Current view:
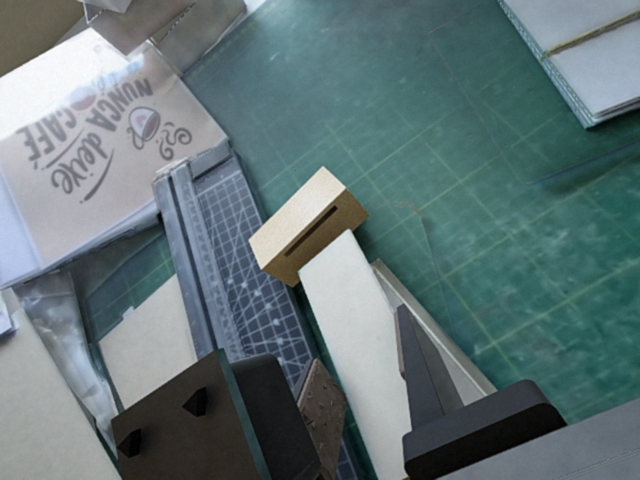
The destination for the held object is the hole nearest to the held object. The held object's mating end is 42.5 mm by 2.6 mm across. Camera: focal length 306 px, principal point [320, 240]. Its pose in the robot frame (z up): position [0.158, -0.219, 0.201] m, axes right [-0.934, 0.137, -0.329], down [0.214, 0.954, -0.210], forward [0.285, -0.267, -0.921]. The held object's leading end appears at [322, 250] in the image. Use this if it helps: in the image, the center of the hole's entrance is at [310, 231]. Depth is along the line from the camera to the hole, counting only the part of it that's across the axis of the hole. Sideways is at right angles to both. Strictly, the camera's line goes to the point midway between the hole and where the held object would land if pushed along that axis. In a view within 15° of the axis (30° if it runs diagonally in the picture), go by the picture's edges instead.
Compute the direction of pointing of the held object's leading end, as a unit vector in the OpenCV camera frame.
[-0.35, -0.75, 0.56]
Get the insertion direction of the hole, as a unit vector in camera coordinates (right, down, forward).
[-0.40, -0.56, 0.72]
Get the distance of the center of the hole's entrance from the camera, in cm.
18.7 cm
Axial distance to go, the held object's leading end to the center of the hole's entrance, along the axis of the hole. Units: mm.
16.2 mm
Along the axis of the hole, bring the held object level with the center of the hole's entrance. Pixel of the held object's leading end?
[311, 235]
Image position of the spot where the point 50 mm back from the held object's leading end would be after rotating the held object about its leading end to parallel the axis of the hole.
[366, 314]
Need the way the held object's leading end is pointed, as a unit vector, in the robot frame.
[0.33, -0.92, -0.24]
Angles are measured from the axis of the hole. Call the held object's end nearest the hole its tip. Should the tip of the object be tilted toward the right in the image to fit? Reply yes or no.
no
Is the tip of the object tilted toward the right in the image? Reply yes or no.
yes
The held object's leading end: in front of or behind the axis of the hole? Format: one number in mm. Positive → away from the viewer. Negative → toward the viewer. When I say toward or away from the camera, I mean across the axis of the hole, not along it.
3.2
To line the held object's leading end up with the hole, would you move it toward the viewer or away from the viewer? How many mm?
Toward, 3.2 mm
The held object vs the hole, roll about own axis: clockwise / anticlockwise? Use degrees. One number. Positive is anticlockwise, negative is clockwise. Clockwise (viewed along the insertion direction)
12
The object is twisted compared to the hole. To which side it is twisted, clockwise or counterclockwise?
Counterclockwise
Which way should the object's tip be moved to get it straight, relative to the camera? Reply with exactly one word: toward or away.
away
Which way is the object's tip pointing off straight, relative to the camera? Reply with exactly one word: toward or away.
toward
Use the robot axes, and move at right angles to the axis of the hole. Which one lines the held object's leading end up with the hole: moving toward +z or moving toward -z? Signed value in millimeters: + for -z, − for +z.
-2.7
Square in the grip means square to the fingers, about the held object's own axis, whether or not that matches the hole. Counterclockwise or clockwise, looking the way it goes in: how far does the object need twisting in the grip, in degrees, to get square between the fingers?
clockwise, 11 degrees
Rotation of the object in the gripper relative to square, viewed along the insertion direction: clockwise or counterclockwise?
Counterclockwise
